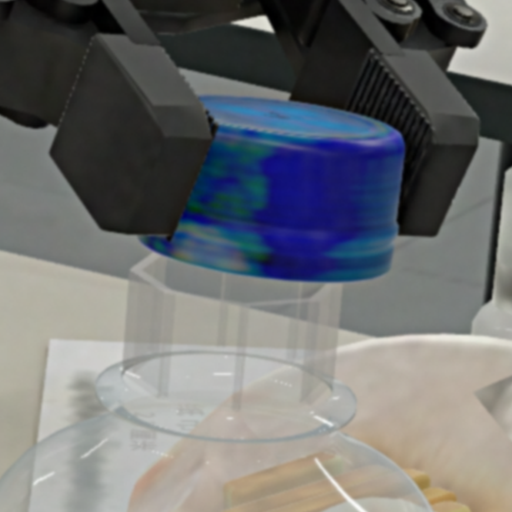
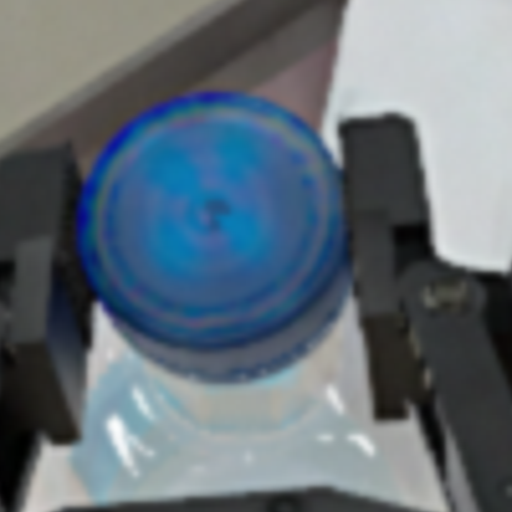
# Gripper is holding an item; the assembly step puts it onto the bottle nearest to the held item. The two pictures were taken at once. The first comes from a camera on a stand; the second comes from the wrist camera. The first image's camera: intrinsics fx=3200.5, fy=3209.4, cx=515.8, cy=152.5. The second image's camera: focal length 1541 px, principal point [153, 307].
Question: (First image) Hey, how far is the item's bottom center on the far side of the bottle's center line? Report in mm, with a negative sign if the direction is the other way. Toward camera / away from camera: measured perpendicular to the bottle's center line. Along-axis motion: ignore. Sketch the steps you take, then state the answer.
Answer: The first image: bottom at [263, 253], bottle at [237, 275]
The second image: bottom at [226, 261], bottle at [239, 298]
Let g be the gap along the axis, d the offset away from the first image's camera, and s the offset to the right in the first image
s ≈ 3.0 mm
In the first image it looks 2.8 mm out along the axis: 0.96 g + 0.28 d = 2.8
In the second image it looks 4.7 mm out along the axis: 0.34 g - 0.8 d + 0.5 s = 4.7
Solving: g = 3.6 mm, d = -2.5 mm
Final answer: -2.5

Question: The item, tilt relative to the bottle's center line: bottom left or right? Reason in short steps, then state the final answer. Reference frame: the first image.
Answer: Bottom at [263, 253]
10 mm back along its center line: [274, 173]
If it were straight, that would be at [270, 174]
The difference has a component of 3.8 px right
At about 8.25 px/mm, that's 3.8 / 8.25 = 0.5 mm
Its back end leans asin(0.5 / 10) = 3° that way, so its bottom points left
Final answer: left

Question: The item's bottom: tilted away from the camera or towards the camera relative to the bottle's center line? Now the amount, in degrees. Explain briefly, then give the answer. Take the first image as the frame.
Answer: If it were straight, the item would be seen about 74° from end-on
It's seen about 79° from end-on
Its back end leans 79 - 74 = 5° away from the camera, so its bottom points towards the camera
Final answer: towards, 5°
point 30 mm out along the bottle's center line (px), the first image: [256, 36]
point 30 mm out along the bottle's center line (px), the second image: [233, 200]
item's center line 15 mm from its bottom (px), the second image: [211, 219]
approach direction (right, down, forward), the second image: [0.07, 0.34, 0.94]
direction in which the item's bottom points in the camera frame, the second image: [0.16, 0.29, 0.95]
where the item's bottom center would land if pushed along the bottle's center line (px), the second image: [227, 271]
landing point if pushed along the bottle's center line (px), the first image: [261, 282]

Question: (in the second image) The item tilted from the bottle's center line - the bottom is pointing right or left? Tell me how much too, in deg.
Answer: right, 5°

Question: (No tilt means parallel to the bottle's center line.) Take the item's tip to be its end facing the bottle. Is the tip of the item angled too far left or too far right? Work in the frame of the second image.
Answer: Too far right

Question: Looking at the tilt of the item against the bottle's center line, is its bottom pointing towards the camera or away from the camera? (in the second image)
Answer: away

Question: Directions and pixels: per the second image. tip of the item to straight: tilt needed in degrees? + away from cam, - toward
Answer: -3°
